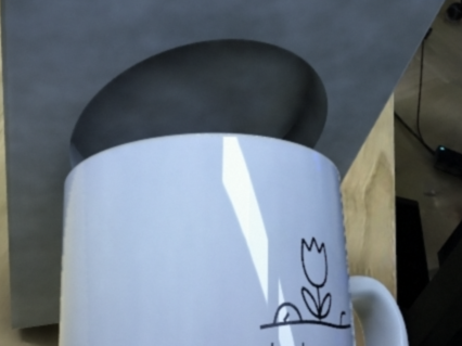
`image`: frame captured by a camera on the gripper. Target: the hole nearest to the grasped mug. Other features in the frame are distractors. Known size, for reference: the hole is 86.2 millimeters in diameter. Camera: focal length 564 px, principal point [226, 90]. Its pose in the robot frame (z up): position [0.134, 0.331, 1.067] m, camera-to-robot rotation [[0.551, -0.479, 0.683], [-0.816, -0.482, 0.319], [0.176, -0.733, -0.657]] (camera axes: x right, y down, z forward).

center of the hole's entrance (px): [204, 141]
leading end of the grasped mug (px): [203, 187]
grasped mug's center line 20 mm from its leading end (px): [205, 251]
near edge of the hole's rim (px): [177, 45]
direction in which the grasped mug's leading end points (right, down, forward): [-0.05, -0.87, 0.49]
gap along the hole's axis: 14.9 mm
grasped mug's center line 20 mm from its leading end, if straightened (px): [219, 242]
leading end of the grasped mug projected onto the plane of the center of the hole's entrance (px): [193, 151]

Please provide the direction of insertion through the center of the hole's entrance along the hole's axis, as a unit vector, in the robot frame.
[0.65, 0.76, 0.00]

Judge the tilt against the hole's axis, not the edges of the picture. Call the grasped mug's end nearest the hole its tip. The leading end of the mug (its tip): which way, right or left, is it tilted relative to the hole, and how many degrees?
Right, 14°

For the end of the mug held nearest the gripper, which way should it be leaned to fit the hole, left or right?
right

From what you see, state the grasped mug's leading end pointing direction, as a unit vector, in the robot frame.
[0.72, 0.62, 0.31]

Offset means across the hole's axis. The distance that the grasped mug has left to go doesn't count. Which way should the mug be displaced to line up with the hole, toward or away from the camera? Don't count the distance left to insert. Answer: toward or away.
toward

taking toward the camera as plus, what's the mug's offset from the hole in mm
-3.3 mm

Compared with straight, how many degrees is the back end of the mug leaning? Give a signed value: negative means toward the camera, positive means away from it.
+15°

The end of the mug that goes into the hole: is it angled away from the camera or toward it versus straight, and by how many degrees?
Toward the camera, 15°
